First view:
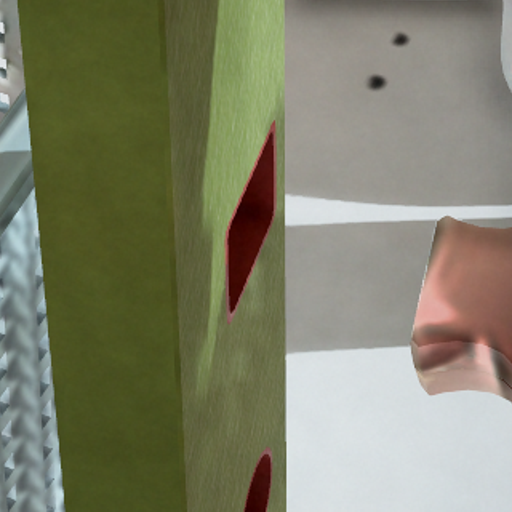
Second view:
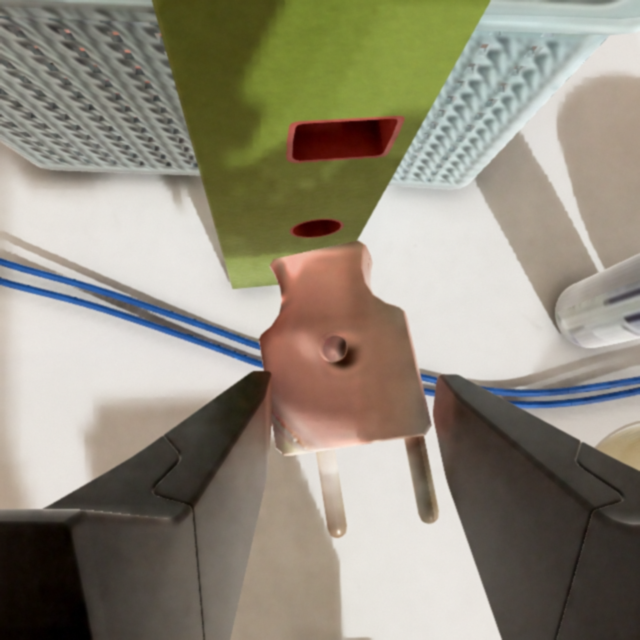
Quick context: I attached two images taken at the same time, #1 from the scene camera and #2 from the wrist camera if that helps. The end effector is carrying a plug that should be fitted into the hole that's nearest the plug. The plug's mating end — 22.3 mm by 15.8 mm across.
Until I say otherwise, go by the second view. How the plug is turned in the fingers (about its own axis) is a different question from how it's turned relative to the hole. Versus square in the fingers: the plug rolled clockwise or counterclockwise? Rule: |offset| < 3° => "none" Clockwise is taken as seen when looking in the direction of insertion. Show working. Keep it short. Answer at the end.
Across its leading end, its midline runs from (276, 268) to (368, 247)
Square in the fingers, that would run from (274, 264) to (368, 252)
So it's rolled about 14° counterclockwise
So: counterclockwise
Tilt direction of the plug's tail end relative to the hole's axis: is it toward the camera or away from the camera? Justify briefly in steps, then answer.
If it were straight, the plug would be seen about 75° from end-on
It's seen about 67° from end-on
Its tail end leans 75 - 67 = 8° toward the camera, so its leading end points away from the camera
So: toward
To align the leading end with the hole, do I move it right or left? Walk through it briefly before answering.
Leading end at (321, 258), hole at (342, 141)
Gap along the axis ≈ 27.7 mm
Pushed straight in, it lands at (307, 146)
Its miss has a component of 35.2 px left
Scale that way ≈ 4.21 px/mm
Offset = 35.2 / 4.21 = 8.4 mm
So: right
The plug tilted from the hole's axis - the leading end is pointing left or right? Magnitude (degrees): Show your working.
Leading end at (321, 258)
50 mm back along its center line: (356, 483)
If it were straight, that would be at (350, 481)
The difference has a component of 6.6 px right
At about 4.77 px/mm, that's 6.6 / 4.77 = 1.4 mm
Its tail end leans asin(1.4 / 50) = 2° that way, so its leading end points left
So: left, 2°
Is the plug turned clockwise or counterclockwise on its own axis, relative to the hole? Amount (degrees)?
counterclockwise, 18°
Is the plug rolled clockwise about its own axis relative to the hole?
no
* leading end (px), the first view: (426, 304)
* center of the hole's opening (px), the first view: (251, 223)
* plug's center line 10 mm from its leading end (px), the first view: (497, 311)
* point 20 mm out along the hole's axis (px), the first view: (387, 248)
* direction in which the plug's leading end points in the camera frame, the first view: [-0.93, -0.08, 0.36]
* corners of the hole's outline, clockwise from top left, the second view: (294, 124), (400, 118), (382, 155), (290, 161)
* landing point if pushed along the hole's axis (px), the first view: (235, 268)
